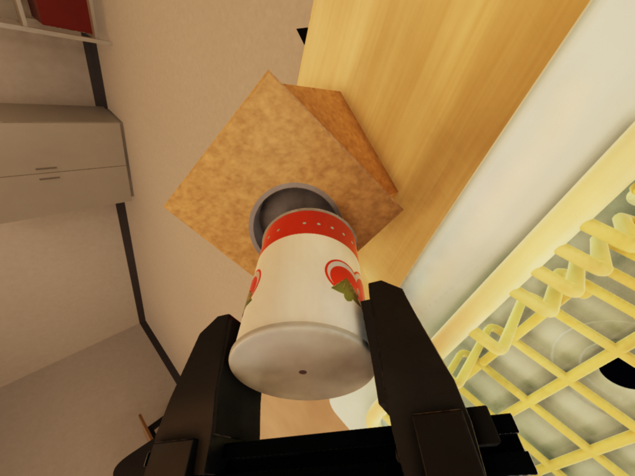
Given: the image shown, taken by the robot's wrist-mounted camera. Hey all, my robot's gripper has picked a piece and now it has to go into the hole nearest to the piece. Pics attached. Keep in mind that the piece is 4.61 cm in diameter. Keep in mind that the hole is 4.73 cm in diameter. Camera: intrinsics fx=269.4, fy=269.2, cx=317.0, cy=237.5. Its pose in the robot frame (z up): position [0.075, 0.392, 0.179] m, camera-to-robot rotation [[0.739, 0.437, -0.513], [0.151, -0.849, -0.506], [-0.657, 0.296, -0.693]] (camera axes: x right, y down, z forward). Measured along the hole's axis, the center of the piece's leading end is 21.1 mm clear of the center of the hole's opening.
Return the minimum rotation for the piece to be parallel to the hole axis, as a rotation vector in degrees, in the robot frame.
[-13, -2, 11]
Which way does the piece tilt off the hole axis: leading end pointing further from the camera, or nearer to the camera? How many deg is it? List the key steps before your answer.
Leading end at (309, 248)
50 mm back along its center line: (304, 343)
If it were straight, that would be at (305, 311)
The difference has a component of 36.5 px further from the camera
At about 2.51 px/mm, that's 36.5 / 2.51 = 14.5 mm
Its tail end leans asin(14.5 / 50) = 17° that way, so its leading end points nearer to the camera
So: 17° nearer
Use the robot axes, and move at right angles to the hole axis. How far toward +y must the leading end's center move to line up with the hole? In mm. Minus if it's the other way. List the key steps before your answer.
Move to the right ≈ -8.4 mm, along [0.76, 0.00, -0.65]
Move further from the camera ≈ -0.8 mm, along [0.11, -0.99, 0.12]
y: -8.4 × 0.0 + -0.8 × -0.99 = 0.8 mm
So: +0.8
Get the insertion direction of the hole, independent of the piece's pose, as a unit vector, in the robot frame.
[-0.64, -0.17, -0.75]
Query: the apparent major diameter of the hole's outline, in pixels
85
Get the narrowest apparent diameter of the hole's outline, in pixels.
80
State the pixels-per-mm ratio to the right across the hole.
1.8
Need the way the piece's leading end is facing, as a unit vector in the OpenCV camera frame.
[0.02, -0.62, 0.79]
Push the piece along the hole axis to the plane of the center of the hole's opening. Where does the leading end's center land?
(310, 233)
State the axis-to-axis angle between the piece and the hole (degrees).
17
